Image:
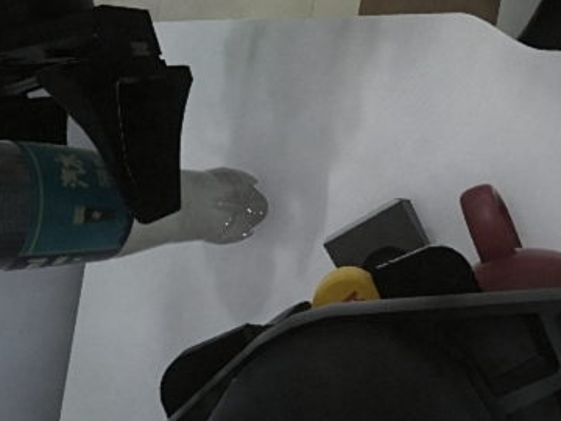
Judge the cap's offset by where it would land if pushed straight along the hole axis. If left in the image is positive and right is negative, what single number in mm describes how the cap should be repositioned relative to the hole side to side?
-22 mm
